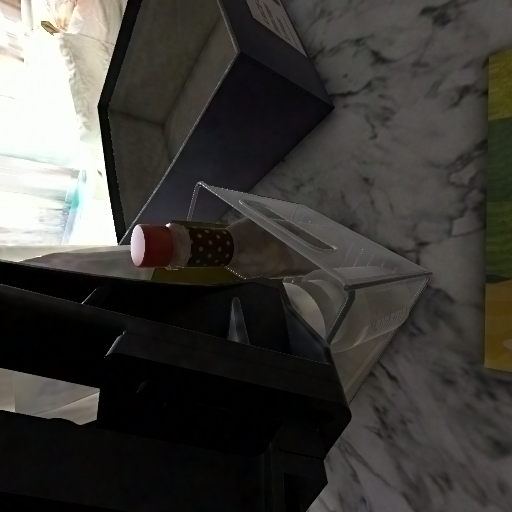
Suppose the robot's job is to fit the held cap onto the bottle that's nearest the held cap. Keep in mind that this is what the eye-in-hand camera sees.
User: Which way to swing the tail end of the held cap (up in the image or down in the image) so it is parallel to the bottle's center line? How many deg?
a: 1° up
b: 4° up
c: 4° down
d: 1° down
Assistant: b
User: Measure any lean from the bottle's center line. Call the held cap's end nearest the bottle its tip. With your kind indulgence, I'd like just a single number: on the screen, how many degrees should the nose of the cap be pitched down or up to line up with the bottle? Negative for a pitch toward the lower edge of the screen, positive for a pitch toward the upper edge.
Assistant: -4°
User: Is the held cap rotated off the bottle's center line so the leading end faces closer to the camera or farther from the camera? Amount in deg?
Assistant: 0°
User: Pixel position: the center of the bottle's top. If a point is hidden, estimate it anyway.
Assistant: (306, 314)
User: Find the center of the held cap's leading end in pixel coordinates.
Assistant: (289, 324)
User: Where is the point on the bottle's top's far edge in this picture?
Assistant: (282, 320)
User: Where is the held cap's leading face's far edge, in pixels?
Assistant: (261, 330)
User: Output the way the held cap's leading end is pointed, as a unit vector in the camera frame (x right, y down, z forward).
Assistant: [0.71, -0.06, 0.70]
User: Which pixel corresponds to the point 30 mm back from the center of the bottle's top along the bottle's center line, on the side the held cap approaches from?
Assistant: (271, 322)
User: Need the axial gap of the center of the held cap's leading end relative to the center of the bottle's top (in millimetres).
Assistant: 17.1
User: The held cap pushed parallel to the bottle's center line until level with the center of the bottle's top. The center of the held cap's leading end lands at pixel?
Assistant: (308, 319)
